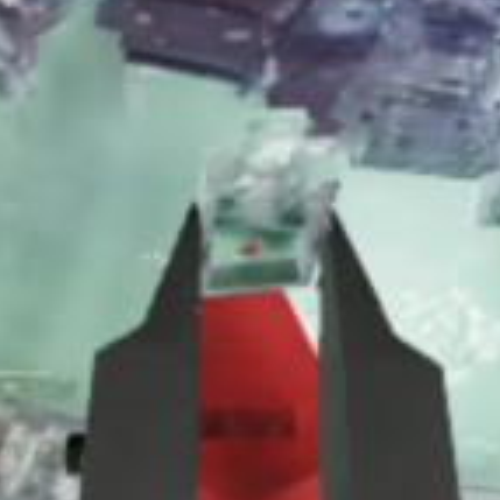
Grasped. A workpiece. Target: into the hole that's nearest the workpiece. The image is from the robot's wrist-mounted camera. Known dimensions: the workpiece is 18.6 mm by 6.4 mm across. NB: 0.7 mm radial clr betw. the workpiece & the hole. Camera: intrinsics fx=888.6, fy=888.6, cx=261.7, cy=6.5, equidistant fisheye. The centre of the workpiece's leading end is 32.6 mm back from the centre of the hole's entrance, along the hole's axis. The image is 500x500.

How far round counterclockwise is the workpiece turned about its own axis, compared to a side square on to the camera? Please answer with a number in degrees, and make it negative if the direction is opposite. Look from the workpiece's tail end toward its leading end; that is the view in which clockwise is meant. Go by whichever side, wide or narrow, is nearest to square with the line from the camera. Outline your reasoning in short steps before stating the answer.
Across its leading end, its midline runs from (194, 280) to (306, 270)
Square to the camera, that would run from (194, 264) to (306, 285)
So it's rolled about 18° counterclockwise
Final answer: +18
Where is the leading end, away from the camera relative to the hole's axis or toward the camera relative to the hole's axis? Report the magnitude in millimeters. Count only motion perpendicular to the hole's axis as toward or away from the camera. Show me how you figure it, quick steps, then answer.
Leading end at (250, 275), hole at (241, 422)
Gap along the axis ≈ 32.6 mm
Pushed straight in, it lands at (247, 411)
Its miss has a component of 12.0 px away from the camera
Scale that way ≈ 3.87 px/mm
Offset = 12.0 / 3.87 = 3.1 mm
Final answer: away, 3.1 mm
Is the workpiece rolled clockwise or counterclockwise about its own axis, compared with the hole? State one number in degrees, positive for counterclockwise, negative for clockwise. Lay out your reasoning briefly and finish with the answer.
Across its leading end, its midline runs from (194, 280) to (306, 270)
Matched to the hole, that would run from (193, 272) to (307, 277)
So it's rolled about 9° counterclockwise
Final answer: +9
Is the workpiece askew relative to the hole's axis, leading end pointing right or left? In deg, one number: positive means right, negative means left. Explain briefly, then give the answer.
Leading end at (250, 275)
30 mm back along its center line: (271, 164)
If it were straight, that would be at (255, 113)
The difference has a component of 17.0 px right
At about 7.05 px/mm, that's 17.0 / 7.05 = 2.4 mm
Its tail end leans asin(2.4 / 30) = 5° that way, so its leading end points left
Final answer: -5
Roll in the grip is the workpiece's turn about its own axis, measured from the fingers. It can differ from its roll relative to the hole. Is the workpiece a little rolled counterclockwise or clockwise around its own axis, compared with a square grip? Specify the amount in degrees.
counterclockwise, 10°
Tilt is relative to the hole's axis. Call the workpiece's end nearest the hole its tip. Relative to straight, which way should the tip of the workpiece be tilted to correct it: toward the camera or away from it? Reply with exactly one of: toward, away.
toward
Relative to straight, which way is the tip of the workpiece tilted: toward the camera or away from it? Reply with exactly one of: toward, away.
away
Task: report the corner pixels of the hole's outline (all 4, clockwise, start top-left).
(186, 407), (295, 407), (298, 437), (185, 438)
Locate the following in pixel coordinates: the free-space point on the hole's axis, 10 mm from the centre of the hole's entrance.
(242, 385)
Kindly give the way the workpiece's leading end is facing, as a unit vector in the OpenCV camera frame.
[-0.11, 0.74, 0.67]
